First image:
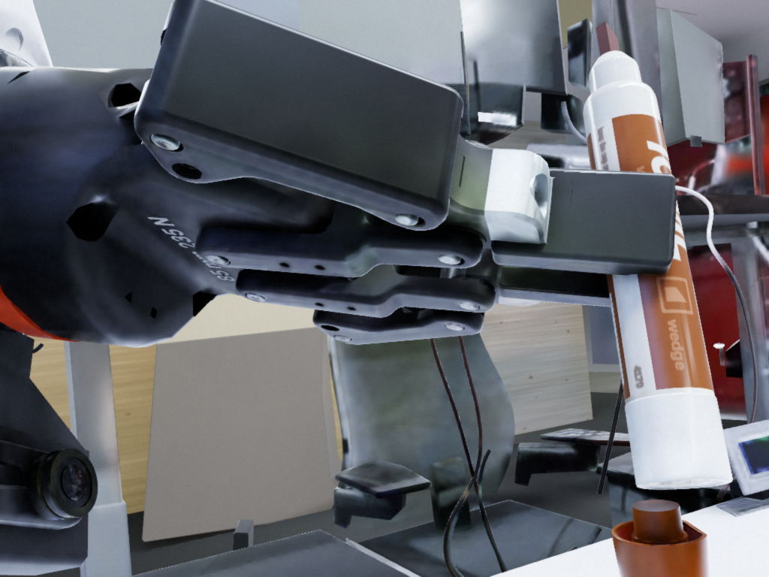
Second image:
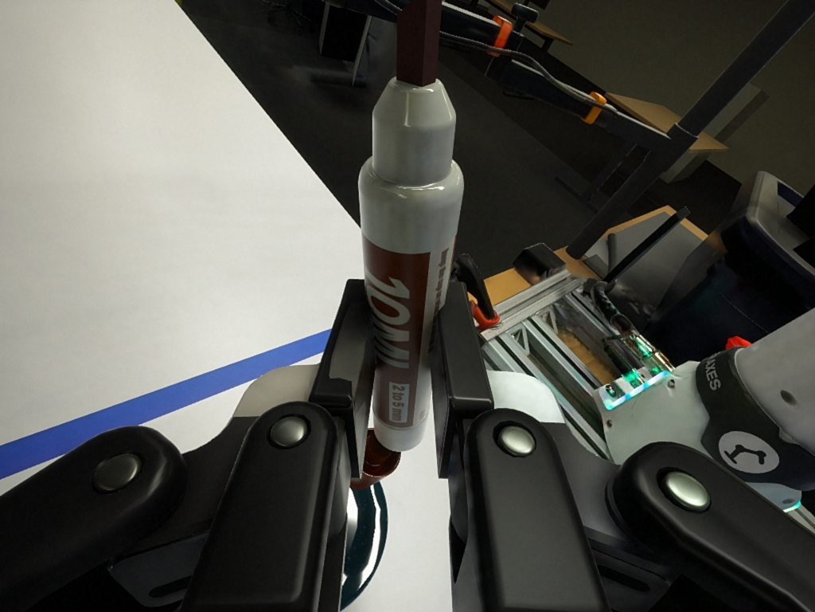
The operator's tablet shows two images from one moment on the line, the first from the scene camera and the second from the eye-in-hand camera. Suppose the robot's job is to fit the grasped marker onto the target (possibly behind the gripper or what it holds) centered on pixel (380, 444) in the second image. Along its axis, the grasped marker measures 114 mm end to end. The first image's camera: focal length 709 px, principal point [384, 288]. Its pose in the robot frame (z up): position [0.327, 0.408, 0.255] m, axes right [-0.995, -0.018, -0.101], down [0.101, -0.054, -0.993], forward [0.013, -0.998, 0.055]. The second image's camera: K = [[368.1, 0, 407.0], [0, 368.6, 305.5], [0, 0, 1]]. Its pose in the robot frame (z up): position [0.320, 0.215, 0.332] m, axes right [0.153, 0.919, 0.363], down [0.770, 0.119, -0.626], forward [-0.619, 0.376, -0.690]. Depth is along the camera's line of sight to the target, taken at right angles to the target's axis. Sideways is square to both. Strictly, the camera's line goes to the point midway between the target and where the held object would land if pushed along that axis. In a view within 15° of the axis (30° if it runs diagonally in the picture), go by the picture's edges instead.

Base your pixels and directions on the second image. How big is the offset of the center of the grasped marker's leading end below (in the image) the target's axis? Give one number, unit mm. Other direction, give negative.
-5.0
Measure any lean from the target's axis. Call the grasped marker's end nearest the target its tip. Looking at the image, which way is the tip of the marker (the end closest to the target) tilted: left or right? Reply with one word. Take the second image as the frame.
right
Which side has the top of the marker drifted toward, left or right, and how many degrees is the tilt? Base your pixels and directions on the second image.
Left, 19.3°
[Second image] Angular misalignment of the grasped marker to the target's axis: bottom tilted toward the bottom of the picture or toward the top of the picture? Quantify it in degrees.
1.0 degrees down
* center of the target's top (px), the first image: [655, 505]
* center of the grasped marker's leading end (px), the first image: [683, 484]
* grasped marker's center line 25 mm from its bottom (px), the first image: [662, 362]
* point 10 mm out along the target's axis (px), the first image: [649, 456]
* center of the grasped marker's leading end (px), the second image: [400, 426]
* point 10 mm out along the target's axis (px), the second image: [390, 432]
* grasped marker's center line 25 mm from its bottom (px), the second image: [401, 387]
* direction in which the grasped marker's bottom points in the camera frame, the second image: [-0.04, 0.68, 0.73]
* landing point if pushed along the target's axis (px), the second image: [395, 431]
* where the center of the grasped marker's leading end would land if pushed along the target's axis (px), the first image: [686, 510]
